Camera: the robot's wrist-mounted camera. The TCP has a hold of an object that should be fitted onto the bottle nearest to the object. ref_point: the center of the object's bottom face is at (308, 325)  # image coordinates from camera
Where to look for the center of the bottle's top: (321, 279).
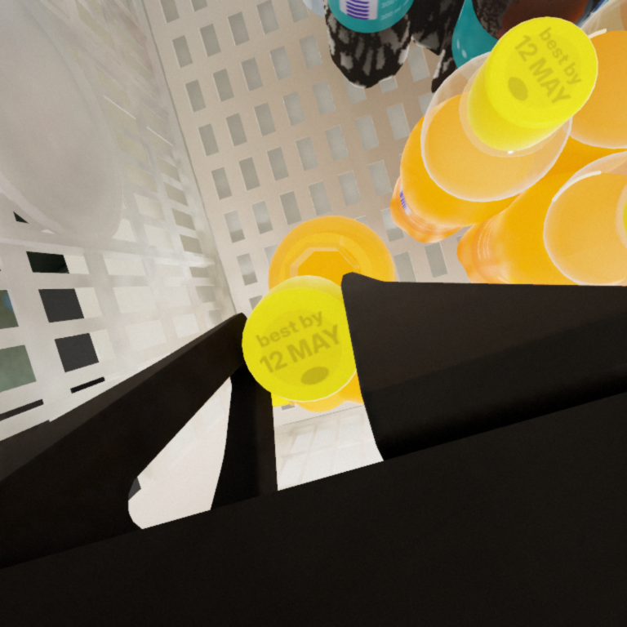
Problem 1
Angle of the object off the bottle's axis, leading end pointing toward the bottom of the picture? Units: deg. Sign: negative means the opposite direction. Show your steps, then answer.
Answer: Leading end at (308, 325)
10 mm back along its center line: (304, 336)
If it were straight, that would be at (302, 330)
The difference has a component of 6.8 px toward the bottom of the picture
At about 4.03 px/mm, that's 6.8 / 4.03 = 1.7 mm
Its back end leans asin(1.7 / 10) = 10° that way, so its leading end points toward the top of the picture
Answer: -10

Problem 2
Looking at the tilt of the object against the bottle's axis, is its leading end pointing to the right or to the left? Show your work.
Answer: Leading end at (308, 325)
10 mm back along its center line: (304, 336)
If it were straight, that would be at (302, 330)
The difference has a component of 1.8 px to the right
At about 4.01 px/mm, that's 1.8 / 4.01 = 0.4 mm
Its back end leans asin(0.4 / 10) = 2° that way, so its leading end points to the left
Answer: left

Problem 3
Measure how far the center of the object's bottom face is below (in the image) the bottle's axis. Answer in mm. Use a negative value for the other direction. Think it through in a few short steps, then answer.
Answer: Leading end at (308, 325), bottle at (321, 279)
Gap along the axis ≈ 9.0 mm
Pushed straight on, it lands at (312, 322)
Its miss has a component of 42.7 px toward the bottom of the picture
Scale that way ≈ 3.41 px/mm
Offset = 42.7 / 3.41 = 12.5 mm
Answer: 12.5
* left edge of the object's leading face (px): (257, 325)
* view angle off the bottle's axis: 6°
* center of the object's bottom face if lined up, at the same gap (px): (317, 279)
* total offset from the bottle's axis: 12.8 mm
